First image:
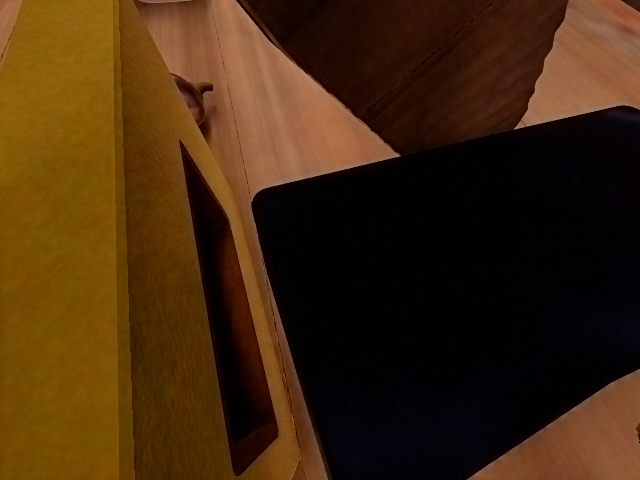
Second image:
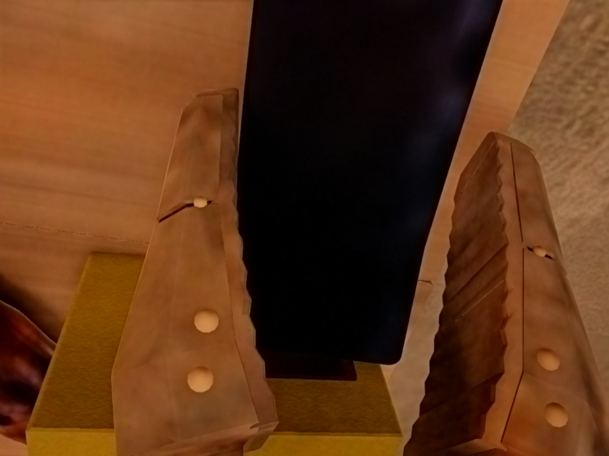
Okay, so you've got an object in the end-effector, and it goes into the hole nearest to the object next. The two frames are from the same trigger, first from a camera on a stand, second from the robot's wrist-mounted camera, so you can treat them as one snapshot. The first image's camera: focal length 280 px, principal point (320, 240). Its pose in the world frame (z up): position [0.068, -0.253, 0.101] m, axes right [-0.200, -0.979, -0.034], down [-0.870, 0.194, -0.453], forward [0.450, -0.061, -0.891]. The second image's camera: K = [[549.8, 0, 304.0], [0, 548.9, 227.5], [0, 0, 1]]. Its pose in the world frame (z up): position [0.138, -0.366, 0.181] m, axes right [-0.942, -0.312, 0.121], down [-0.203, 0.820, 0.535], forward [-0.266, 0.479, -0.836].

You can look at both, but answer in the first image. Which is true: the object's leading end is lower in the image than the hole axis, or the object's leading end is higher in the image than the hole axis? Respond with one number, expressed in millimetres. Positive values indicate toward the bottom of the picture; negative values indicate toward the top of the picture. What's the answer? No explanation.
14.4
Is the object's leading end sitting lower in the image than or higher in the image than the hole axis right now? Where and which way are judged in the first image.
Lower
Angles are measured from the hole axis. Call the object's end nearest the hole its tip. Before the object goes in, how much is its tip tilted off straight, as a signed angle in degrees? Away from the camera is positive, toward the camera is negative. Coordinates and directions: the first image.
-6.9°
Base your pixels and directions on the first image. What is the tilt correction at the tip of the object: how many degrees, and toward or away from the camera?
6.9° away from the camera
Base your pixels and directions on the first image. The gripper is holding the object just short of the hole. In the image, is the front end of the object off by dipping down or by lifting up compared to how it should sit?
up
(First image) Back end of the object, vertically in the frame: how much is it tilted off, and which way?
1.6°, down
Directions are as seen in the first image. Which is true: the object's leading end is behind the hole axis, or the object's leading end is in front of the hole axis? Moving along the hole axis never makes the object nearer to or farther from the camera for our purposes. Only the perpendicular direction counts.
In front
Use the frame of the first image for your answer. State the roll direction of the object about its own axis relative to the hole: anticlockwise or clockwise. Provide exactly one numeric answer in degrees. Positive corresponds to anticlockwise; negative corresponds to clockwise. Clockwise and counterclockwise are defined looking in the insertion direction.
-7.7
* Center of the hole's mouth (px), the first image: (230, 288)
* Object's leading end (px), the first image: (287, 337)
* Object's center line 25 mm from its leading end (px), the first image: (394, 299)
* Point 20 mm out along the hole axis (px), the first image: (306, 263)
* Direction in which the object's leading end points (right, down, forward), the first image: [-0.94, 0.26, -0.23]
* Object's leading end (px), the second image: (310, 331)
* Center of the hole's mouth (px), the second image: (256, 338)
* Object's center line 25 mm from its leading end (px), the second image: (322, 268)
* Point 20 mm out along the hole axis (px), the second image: (264, 295)
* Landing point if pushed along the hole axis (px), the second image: (304, 354)
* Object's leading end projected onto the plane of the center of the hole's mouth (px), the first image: (235, 356)
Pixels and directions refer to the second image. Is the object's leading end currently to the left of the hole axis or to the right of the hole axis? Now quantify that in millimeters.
18.3 mm right
